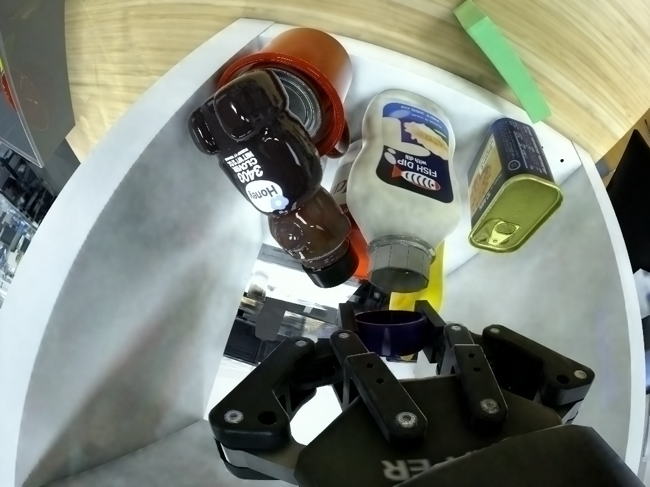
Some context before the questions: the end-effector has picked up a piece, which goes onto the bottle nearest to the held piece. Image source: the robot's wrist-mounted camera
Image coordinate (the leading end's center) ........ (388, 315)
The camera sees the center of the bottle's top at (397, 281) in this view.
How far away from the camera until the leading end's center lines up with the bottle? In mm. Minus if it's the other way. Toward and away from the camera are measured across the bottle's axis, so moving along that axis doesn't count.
-2.9

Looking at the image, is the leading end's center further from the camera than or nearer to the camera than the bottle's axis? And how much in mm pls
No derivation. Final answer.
2.9 mm further

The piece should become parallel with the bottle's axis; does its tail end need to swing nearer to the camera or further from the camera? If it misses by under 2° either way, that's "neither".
nearer

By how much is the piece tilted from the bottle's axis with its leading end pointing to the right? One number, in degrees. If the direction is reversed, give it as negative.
-8

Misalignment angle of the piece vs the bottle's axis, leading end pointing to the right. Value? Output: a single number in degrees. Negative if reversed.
-8
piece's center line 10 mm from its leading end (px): (388, 333)
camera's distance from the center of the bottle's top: 16.1 cm
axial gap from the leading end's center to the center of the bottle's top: 19.7 mm
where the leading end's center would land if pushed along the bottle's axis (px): (393, 282)
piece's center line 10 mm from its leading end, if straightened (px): (385, 333)
